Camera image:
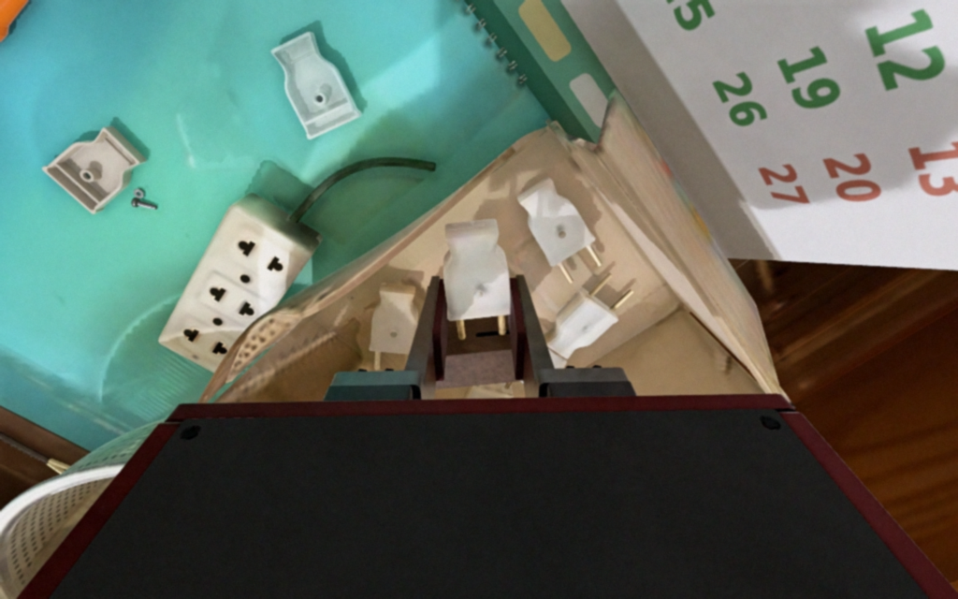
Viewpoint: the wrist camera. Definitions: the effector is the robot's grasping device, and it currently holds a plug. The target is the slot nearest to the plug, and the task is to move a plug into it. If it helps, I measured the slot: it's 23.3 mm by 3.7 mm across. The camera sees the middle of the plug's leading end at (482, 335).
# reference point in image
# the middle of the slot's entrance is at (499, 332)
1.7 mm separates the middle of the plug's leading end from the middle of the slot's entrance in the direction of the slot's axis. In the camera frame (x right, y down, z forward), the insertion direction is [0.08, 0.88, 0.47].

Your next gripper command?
Swing the plug's rear end 14° away from the viewer, pivoting on its leading end. Shift the plug 8.2 mm to the right and 3.7 mm away from the viewer. Then guide it straight in.
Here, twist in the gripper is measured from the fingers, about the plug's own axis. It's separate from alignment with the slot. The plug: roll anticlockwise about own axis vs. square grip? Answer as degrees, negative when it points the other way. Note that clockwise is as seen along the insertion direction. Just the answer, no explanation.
+3
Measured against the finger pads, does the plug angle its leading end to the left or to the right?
Right
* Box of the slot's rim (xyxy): [475, 328, 523, 337]
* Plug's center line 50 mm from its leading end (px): (472, 249)
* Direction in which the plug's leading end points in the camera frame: [0.08, 0.74, 0.66]
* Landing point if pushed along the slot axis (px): (482, 338)
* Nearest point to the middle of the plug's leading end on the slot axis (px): (498, 329)
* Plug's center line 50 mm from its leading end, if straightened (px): (472, 236)
